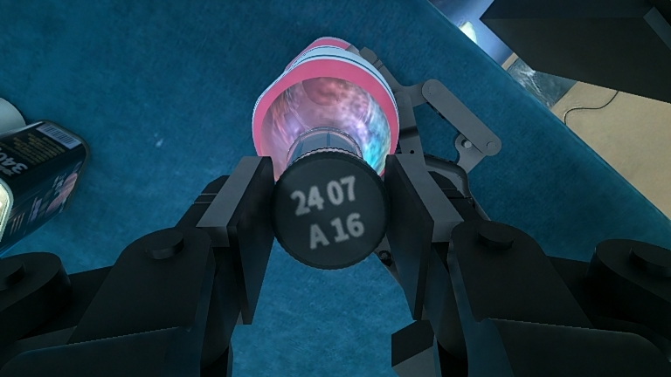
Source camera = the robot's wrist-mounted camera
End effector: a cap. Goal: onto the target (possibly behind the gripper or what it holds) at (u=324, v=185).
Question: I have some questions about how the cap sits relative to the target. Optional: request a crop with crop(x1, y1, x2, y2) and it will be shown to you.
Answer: crop(230, 130, 420, 320)
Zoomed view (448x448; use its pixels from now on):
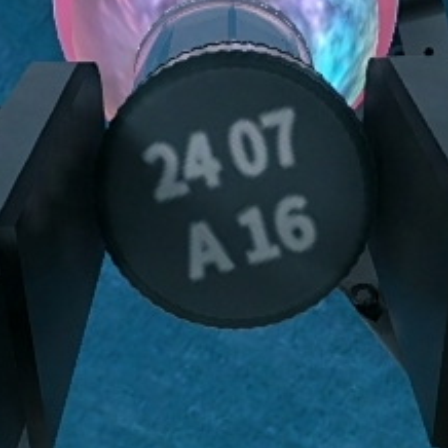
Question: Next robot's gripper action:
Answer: Tilt the cap's back end 18° further from the camera, pivoting on its leading end. Shift the cap 1.6 mm to the left and 2.0 mm nearer to the camera. Then guide it straight on.
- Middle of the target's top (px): [222, 130]
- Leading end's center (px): [235, 164]
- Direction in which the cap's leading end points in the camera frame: [-0.02, -0.15, 0.99]
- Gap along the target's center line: 5.6 mm
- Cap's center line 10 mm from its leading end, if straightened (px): [235, 205]
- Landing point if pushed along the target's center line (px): [234, 144]
